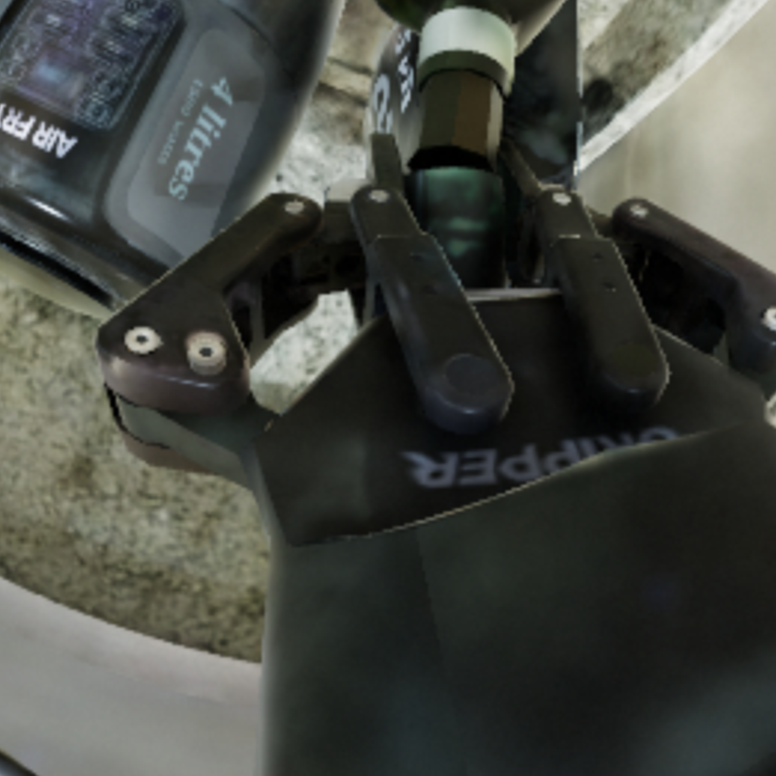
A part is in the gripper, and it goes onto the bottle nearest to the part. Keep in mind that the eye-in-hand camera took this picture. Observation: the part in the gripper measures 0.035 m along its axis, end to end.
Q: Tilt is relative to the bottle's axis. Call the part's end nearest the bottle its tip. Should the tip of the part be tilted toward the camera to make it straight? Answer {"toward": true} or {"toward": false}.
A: {"toward": false}

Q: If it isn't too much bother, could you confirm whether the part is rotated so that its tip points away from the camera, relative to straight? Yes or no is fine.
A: No

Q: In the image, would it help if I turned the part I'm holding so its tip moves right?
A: Yes

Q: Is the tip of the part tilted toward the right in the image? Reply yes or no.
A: no
